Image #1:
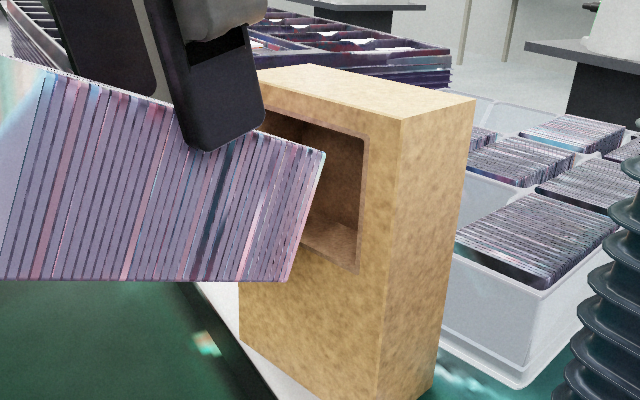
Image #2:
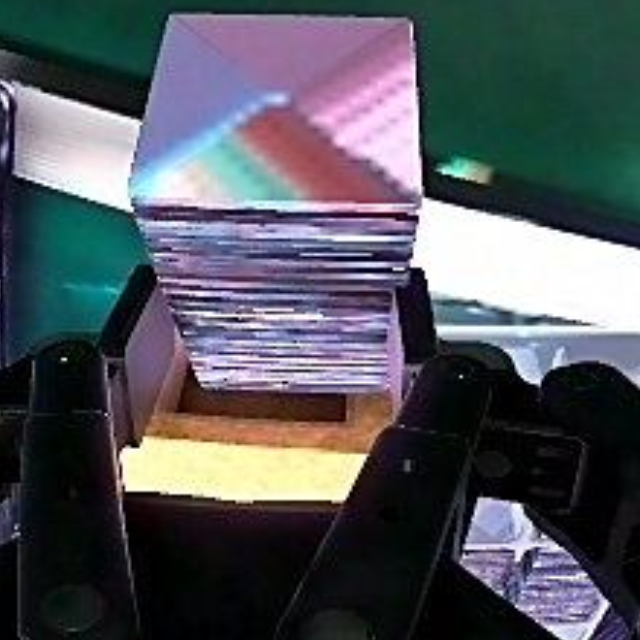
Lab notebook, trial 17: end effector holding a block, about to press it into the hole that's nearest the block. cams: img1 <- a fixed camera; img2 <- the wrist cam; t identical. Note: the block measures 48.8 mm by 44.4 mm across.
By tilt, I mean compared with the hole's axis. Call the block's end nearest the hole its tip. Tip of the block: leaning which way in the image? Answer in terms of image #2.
Right
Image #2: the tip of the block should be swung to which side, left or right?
left
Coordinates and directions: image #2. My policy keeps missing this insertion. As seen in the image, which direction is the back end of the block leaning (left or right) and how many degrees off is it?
Left, 2 degrees
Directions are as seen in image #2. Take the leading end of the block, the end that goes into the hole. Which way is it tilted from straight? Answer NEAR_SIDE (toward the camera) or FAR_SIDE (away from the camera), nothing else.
FAR_SIDE
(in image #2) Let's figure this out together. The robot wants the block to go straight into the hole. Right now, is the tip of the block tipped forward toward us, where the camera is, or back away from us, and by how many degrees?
Back away from us, 23 degrees.
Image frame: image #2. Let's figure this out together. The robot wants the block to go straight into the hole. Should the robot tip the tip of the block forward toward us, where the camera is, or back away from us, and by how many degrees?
Forward toward us, 23 degrees.
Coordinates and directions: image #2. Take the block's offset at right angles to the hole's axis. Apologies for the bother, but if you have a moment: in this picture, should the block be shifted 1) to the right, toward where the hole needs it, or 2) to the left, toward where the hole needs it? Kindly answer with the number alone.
2
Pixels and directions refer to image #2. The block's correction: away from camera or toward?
Toward the camera.
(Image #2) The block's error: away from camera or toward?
Away from the camera.
